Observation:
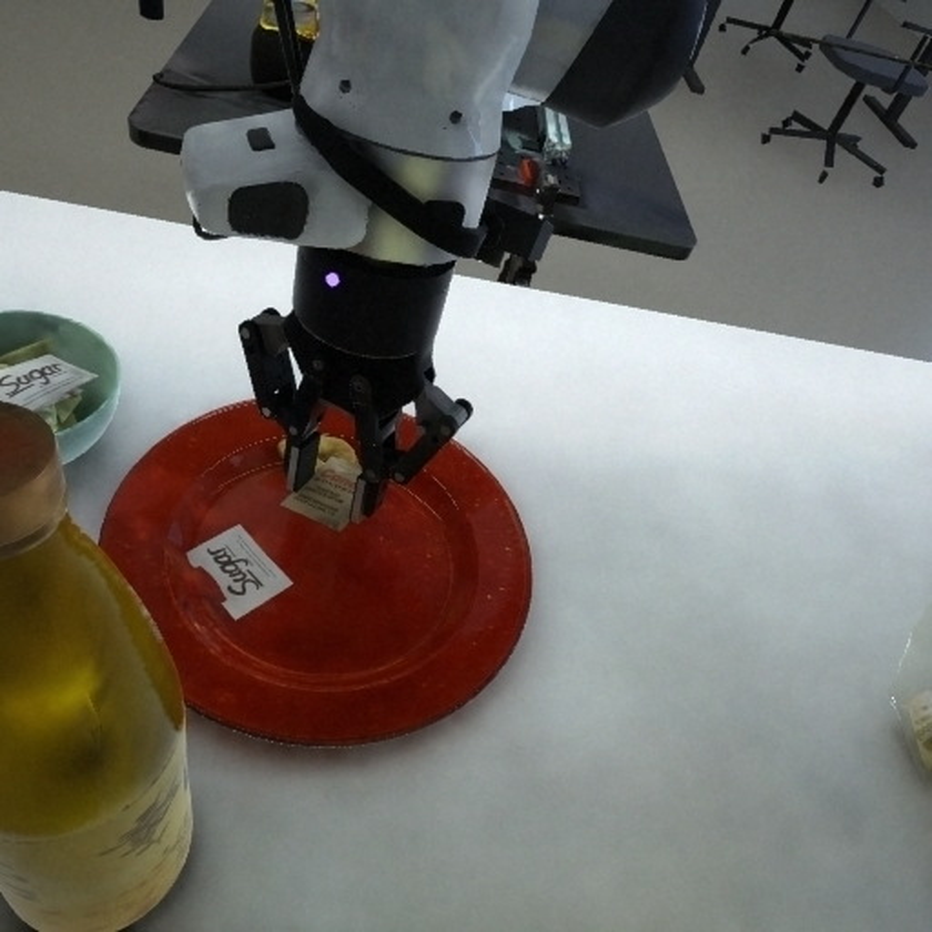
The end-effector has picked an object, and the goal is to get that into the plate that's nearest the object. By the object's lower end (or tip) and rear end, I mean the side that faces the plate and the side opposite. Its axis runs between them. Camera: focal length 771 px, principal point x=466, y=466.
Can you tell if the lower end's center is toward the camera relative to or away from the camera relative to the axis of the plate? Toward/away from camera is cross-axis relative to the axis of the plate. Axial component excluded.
Away
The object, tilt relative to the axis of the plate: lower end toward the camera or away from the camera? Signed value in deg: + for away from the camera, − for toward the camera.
-8
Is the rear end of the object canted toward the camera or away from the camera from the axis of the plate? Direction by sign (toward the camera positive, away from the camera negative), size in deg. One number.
-8
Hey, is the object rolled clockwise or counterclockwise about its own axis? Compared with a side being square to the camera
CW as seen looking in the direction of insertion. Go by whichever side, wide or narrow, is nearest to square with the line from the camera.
Clockwise
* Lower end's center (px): x=337, y=491
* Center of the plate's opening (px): x=328, y=539
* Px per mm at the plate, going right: 1.6
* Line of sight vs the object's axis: 49°
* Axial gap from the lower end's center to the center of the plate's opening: 2.01 cm
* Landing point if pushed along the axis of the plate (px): x=333, y=511
